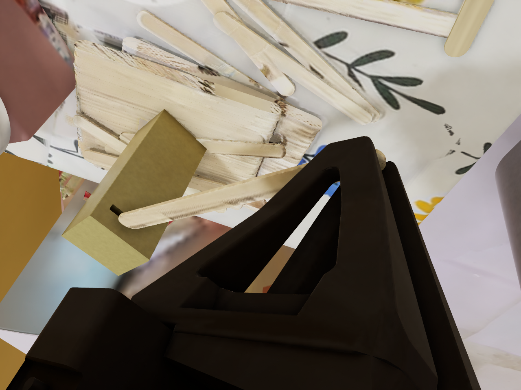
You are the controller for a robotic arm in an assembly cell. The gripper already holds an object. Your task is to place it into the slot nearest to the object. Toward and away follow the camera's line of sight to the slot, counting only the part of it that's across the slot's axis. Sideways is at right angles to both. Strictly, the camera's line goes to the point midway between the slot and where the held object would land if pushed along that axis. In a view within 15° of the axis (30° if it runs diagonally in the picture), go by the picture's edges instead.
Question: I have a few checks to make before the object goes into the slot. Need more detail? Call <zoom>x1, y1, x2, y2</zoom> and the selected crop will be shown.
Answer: <zoom>90, 160, 210, 280</zoom>
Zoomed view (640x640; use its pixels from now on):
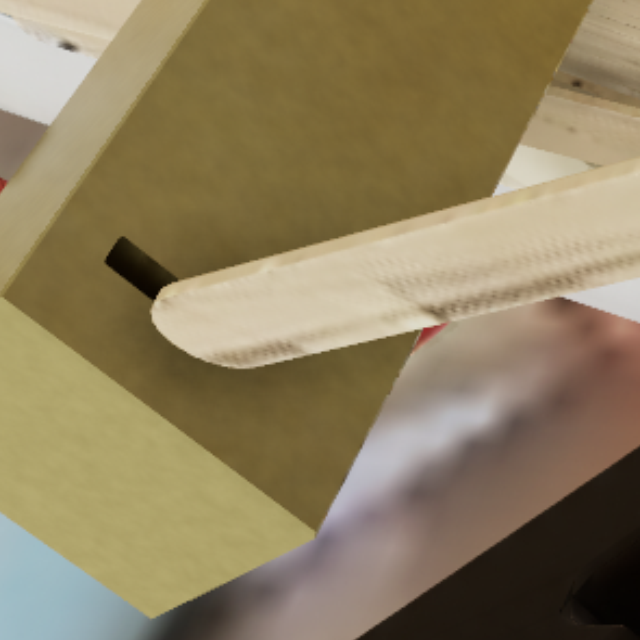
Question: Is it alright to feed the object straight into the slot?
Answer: Not yet. Swing the object's rear end 12 deg up in the image, pivoting on its leading end. Twist it 8 deg clockwise, as seen from its rear end. Move the object 4 mm up in the image and 10 mm away from the camera. Then slide it straight in.
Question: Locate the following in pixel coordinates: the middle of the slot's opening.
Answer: [166, 290]
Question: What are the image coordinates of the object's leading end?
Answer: [175, 335]
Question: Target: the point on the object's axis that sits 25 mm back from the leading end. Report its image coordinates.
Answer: [378, 284]
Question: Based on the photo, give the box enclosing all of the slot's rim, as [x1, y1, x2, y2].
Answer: [102, 234, 227, 345]
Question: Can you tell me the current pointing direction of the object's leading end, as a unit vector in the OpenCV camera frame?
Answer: [-0.81, 0.20, 0.55]
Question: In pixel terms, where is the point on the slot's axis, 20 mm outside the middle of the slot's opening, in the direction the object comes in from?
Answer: [288, 210]
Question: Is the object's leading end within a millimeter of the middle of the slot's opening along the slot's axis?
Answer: no
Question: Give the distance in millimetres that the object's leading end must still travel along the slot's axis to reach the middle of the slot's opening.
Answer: 11 mm
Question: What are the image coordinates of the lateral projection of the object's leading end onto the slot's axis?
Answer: [234, 245]
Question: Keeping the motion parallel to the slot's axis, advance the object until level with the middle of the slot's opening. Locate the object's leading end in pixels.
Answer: [106, 378]
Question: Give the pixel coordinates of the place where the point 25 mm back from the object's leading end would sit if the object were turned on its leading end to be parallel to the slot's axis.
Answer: [344, 230]
